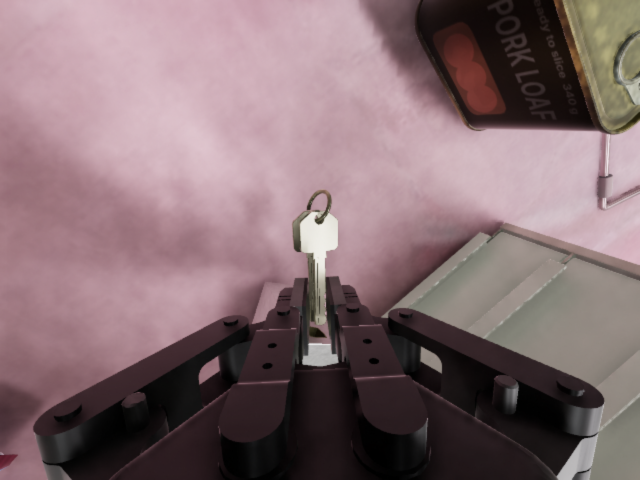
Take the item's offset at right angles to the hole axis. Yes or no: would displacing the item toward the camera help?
Yes
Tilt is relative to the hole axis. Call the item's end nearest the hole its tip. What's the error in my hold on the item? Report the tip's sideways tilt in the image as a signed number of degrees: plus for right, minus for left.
20°
